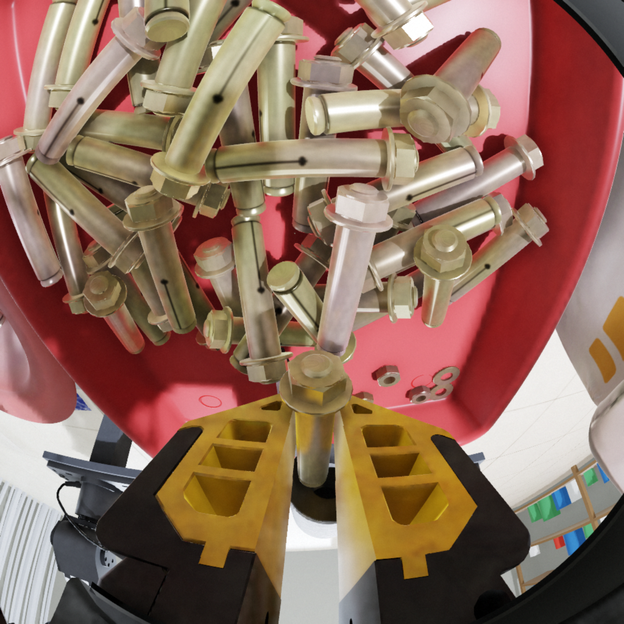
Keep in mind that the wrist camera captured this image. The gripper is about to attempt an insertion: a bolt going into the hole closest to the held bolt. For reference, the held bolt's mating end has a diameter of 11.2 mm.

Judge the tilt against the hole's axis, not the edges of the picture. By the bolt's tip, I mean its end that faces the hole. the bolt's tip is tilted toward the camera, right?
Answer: yes

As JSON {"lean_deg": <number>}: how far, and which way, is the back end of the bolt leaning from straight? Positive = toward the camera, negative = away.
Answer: {"lean_deg": -8}

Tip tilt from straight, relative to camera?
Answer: 8° toward the camera.

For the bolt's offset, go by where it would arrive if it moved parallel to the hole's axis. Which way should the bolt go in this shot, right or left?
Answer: It should go right.

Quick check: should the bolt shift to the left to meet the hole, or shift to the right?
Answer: It should shift to the right.

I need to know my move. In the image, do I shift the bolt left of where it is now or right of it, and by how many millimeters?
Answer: Right of it, 6.3 mm

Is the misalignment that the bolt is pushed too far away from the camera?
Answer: Yes

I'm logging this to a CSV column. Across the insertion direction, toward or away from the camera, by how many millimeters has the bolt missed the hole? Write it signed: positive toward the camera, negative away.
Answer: -1.3

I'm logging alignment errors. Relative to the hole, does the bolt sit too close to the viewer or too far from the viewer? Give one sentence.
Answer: It sits too far from the viewer.
